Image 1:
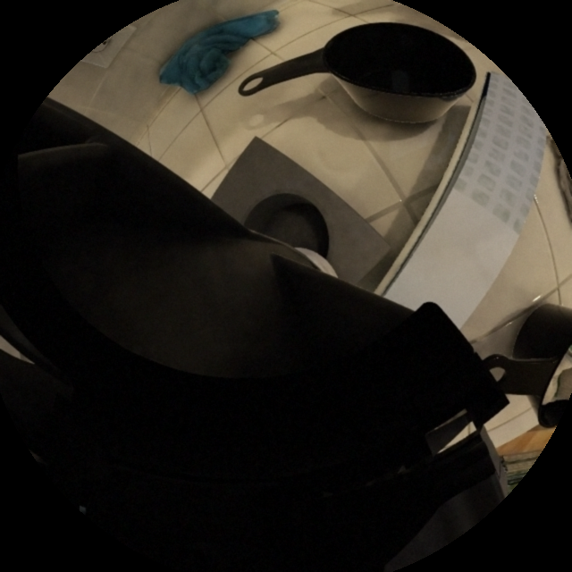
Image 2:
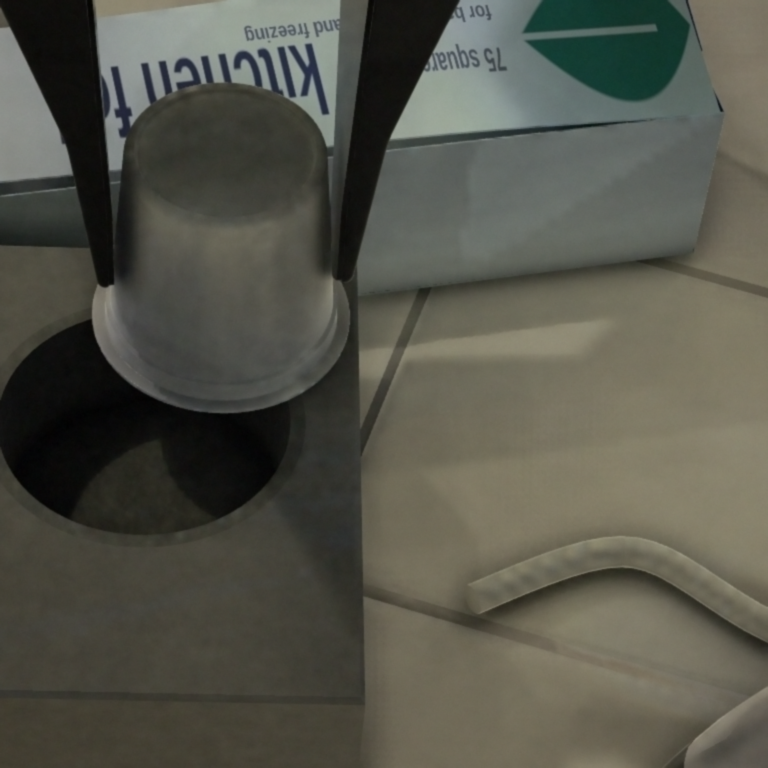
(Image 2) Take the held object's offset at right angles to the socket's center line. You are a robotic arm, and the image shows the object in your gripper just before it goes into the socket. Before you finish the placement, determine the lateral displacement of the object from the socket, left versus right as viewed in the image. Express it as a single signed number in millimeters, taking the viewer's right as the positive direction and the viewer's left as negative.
+14.8 mm
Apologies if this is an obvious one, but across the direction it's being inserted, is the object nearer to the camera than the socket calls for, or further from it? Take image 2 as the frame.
further
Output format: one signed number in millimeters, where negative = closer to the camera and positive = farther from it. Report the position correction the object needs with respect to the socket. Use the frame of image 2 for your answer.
-27.1
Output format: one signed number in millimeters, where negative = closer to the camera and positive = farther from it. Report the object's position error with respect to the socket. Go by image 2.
27.1
